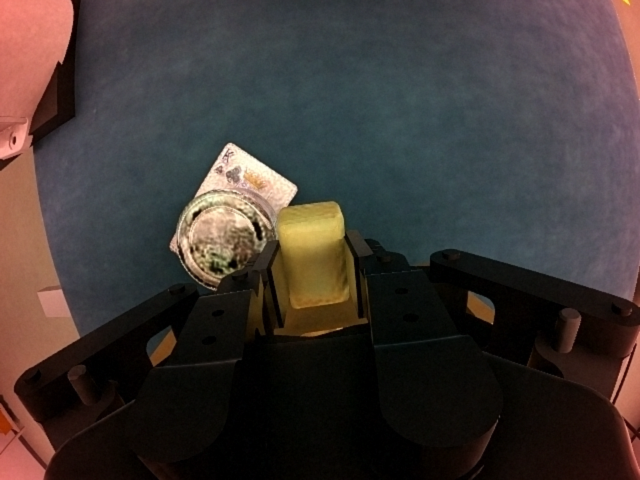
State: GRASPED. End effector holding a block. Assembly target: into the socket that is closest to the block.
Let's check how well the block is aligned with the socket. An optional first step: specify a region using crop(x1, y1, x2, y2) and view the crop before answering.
crop(200, 160, 420, 380)
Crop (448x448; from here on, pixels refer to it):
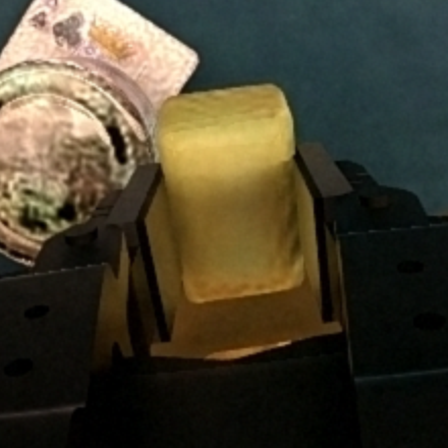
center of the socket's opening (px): [261, 368]
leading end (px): [246, 281]
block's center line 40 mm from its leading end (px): [221, 112]
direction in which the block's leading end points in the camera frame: [0.12, 0.91, 0.39]
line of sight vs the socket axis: 56.2 degrees
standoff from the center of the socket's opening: 16.0 mm
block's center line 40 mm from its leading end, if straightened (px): [219, 105]
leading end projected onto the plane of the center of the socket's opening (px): [255, 341]

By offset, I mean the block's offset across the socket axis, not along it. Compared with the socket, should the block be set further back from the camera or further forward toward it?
Further forward

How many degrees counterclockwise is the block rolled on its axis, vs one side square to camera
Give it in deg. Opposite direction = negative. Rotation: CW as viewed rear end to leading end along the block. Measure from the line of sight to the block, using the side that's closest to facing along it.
-0.8

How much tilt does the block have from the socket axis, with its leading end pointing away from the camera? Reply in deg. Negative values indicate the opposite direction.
9.6

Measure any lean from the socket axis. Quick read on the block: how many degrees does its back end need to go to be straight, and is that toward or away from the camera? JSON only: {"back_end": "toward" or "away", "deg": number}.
{"back_end": "away", "deg": 9.6}

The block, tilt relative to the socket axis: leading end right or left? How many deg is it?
left, 0.3 degrees

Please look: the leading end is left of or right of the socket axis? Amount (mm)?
left, 0.3 mm
